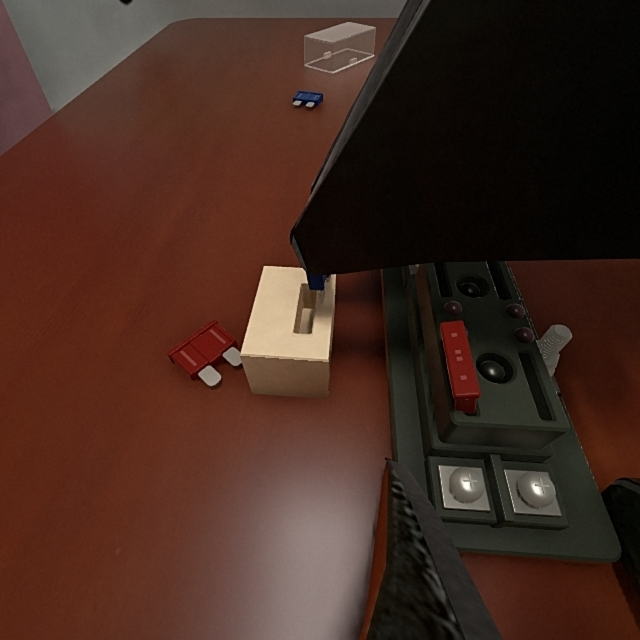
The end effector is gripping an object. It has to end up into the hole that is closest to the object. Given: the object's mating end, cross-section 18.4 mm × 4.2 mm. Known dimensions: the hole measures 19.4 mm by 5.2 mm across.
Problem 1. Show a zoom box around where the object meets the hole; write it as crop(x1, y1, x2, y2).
crop(240, 240, 380, 380)
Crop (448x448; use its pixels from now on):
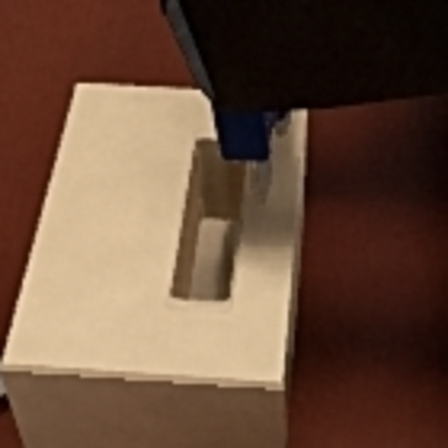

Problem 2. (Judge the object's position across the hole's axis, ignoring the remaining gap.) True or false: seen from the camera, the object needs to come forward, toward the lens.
True

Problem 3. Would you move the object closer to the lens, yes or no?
Yes

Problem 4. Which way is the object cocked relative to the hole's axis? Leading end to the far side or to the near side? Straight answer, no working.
near side

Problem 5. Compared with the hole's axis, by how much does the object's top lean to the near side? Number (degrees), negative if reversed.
-7.2

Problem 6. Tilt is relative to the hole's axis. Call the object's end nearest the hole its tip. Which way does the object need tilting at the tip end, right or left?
Left

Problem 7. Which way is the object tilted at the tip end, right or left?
Right

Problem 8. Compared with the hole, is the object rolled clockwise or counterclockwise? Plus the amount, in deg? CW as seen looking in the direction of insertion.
6.9 deg clockwise

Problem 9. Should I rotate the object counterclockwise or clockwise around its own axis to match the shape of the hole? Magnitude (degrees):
6.9 deg counterclockwise

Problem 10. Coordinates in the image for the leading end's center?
(275, 159)

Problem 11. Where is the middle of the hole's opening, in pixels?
(211, 215)

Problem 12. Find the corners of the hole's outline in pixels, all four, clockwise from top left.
(195, 138), (249, 141), (229, 302), (169, 298)

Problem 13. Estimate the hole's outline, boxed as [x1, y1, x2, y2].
[169, 138, 249, 302]

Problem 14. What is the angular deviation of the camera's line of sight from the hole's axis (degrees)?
41.1

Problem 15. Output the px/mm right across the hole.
11.0

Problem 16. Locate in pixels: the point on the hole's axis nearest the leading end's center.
(210, 198)

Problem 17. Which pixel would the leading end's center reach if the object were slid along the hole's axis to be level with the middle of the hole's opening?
(274, 176)
